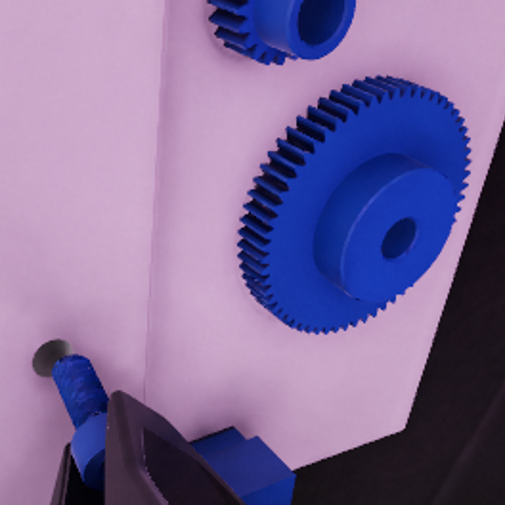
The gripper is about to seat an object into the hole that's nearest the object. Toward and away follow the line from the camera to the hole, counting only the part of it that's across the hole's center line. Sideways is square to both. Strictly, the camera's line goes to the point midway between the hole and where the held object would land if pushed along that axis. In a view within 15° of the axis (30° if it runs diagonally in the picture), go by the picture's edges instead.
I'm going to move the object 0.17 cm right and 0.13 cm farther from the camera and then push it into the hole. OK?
No. That move goes the wrong way. Swing the object's tail end 9° right, pivoting on its leading end. Shift the object 0.17 cm left and 0.13 cm farther from the camera. Then push it straight in.
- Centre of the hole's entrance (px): (53, 359)
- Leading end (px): (71, 368)
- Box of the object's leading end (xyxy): [51, 352, 90, 384]
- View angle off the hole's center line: 41°
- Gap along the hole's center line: 0.73 cm
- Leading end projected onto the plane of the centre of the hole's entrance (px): (56, 350)
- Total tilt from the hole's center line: 9°
